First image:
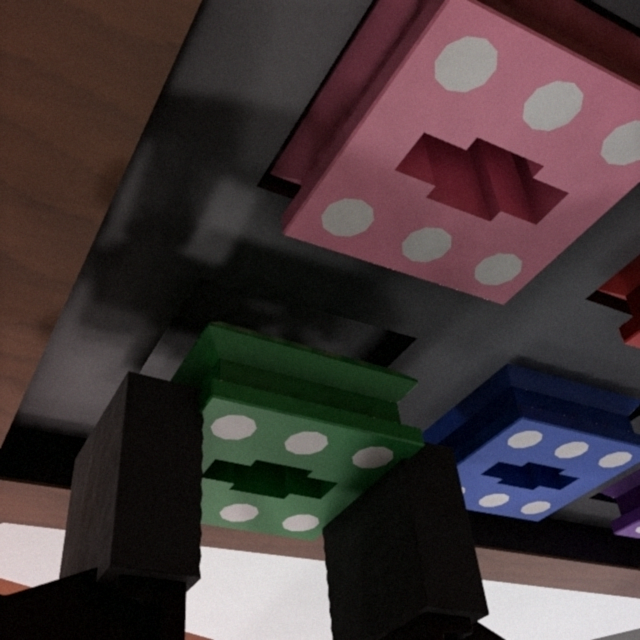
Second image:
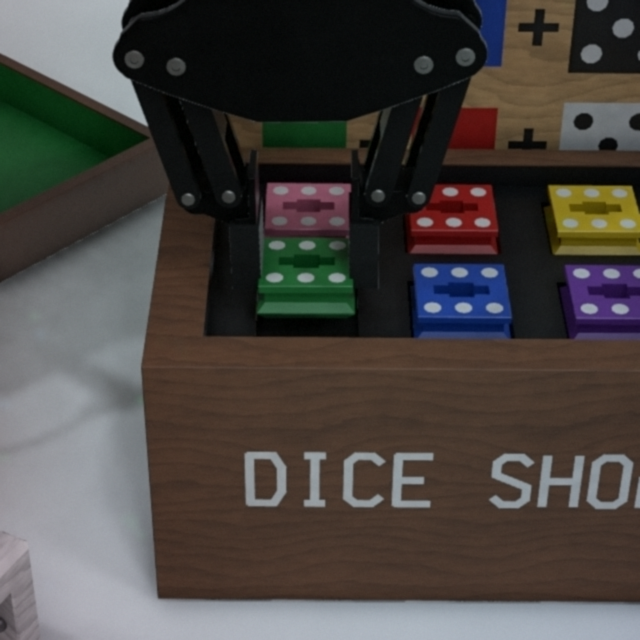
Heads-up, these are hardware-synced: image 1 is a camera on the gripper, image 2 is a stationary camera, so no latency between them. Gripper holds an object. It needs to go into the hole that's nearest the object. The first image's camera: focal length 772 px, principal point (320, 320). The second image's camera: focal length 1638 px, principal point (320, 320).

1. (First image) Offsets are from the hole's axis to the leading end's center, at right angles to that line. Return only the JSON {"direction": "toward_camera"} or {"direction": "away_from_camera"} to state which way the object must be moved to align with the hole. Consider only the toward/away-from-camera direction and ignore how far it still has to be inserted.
{"direction": "away_from_camera"}

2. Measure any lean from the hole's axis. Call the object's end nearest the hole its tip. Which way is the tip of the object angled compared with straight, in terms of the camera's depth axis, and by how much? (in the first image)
Away from the camera, 3°

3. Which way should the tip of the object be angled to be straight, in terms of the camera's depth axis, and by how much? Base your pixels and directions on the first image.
Toward the camera, 3°
